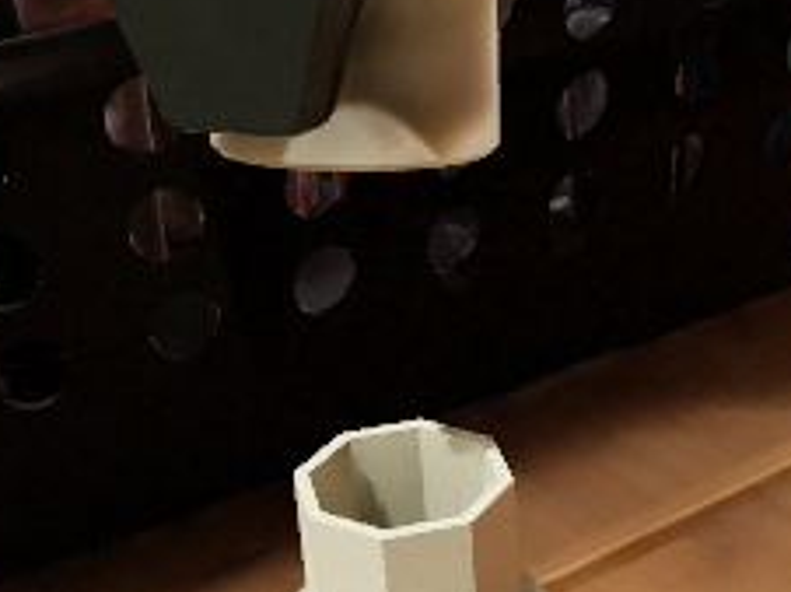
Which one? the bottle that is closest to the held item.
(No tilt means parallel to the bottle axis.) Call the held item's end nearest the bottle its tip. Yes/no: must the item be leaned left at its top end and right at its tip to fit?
yes
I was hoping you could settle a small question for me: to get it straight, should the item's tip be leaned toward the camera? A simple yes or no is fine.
No
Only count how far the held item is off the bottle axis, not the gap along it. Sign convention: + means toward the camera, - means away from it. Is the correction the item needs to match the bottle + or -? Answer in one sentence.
The correction is +.
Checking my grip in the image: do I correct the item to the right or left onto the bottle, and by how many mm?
Right, 1.8 mm
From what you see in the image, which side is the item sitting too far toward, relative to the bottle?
The left
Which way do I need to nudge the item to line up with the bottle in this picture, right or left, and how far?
Right, 1.8 mm
